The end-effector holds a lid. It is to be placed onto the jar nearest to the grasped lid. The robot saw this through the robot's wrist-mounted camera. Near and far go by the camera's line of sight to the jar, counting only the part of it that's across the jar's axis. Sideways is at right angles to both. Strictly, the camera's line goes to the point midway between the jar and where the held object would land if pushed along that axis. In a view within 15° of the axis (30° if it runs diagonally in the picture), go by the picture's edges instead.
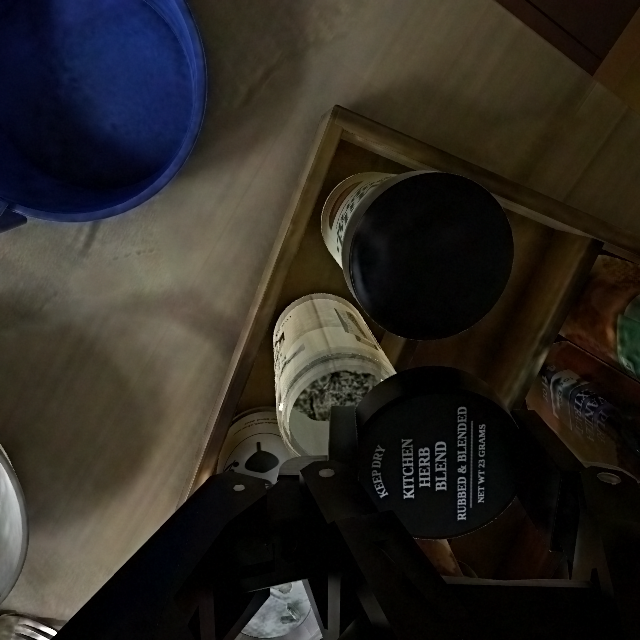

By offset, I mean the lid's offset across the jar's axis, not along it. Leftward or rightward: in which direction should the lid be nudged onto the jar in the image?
Leftward
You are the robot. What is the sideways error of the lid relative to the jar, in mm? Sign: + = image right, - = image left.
+21.7 mm
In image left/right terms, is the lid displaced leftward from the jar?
No
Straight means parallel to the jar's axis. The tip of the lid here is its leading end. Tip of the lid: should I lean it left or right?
Left.
